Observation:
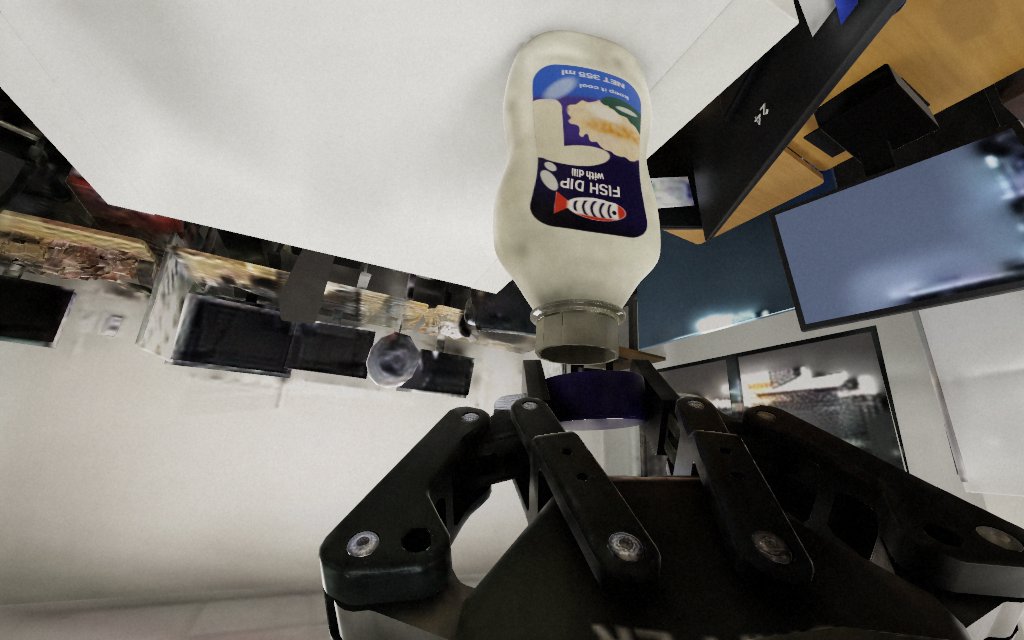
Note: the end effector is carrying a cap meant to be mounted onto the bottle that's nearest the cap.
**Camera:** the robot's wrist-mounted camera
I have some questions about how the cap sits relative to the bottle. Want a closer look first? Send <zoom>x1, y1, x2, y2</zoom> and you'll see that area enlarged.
<zoom>470, 280, 680, 490</zoom>
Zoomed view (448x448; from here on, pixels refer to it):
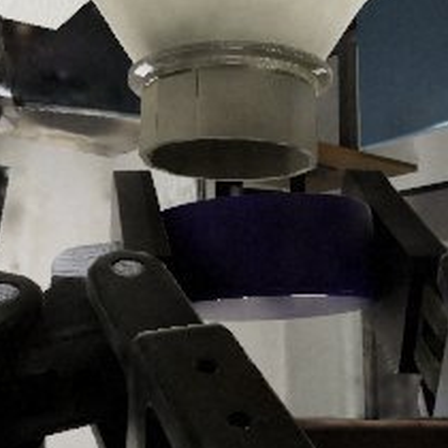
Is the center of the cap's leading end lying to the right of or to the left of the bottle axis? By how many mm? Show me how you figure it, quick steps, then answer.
Leading end at (255, 216), bottle at (227, 161)
Gap along the axis ≈ 12.0 mm
Pushed straight on, it lands at (256, 154)
Its miss has a component of 28.1 px right
Scale that way ≈ 5.23 px/mm
Offset = 28.1 / 5.23 = 5.4 mm
Answer: 5.4 mm right
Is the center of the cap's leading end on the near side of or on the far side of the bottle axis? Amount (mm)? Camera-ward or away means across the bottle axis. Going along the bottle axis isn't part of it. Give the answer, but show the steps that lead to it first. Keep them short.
Leading end at (255, 216), bottle at (227, 161)
Gap along the axis ≈ 12.0 mm
Pushed straight on, it lands at (256, 154)
Its miss has a component of 8.0 px to the near side
Scale that way ≈ 1.3 px/mm
Offset = 8.0 / 1.3 = 6.2 mm
Answer: 6.2 mm to the near side
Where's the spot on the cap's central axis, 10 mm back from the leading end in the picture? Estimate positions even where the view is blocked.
(260, 271)
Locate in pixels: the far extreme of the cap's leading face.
(254, 237)
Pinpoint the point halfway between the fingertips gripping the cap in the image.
(242, 212)
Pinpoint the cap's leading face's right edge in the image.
(370, 211)
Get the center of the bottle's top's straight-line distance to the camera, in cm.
17.0 cm
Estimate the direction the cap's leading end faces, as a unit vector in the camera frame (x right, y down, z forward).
[-0.01, -0.93, 0.36]
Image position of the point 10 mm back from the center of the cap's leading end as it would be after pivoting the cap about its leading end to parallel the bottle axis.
(255, 271)
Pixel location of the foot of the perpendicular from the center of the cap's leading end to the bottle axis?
(227, 221)
